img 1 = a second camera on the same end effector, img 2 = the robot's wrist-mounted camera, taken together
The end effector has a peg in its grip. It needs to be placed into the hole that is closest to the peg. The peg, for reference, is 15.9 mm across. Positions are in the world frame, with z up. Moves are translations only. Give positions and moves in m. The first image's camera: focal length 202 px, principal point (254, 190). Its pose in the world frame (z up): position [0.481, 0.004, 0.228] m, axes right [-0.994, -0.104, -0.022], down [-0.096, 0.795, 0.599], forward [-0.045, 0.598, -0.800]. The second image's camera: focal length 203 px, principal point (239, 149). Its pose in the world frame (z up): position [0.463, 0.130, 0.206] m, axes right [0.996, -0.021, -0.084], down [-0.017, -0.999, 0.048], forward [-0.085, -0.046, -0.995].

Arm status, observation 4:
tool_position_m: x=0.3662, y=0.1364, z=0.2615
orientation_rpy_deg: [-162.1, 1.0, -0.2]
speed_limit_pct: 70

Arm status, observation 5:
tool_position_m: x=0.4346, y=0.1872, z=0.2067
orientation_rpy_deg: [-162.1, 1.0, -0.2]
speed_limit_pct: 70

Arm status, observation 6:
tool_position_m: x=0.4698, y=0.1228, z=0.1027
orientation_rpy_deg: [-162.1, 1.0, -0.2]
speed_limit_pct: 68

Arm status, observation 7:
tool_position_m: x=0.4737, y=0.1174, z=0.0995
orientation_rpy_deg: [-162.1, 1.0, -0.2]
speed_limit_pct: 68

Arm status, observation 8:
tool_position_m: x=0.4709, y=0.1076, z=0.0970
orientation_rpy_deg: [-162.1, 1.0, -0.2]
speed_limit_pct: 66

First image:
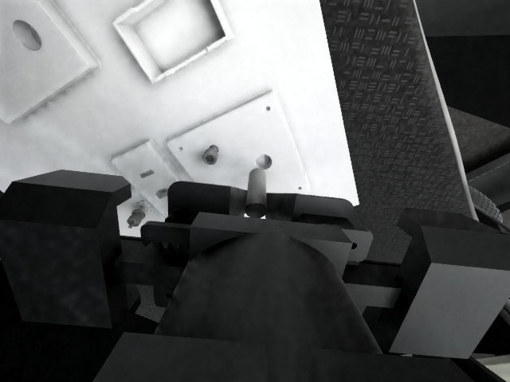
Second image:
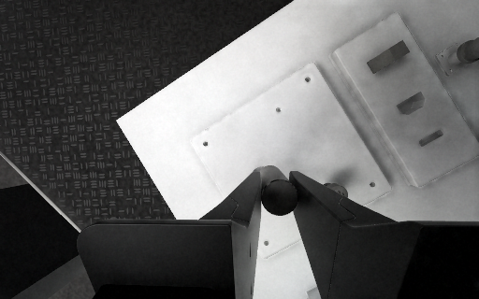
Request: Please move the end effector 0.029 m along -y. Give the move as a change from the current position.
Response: x=0.0000, y=-0.0290, z=0.0000
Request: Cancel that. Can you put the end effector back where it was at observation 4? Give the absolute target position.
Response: x=0.3662, y=0.1364, z=0.2615
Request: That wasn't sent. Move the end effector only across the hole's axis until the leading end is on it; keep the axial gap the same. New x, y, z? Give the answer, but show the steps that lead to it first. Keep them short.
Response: Now at x=0.4709, y=0.1076, z=0.0970
Move by x=-0.0047, y=-0.0041, z=0.0000
x: 0.4709 - 0.0047 = 0.4662
y: 0.1076 - 0.0041 = 0.1035
z: 0.0970 + 0.0000 = 0.0970
Answer: x=0.4662, y=0.1035, z=0.0970
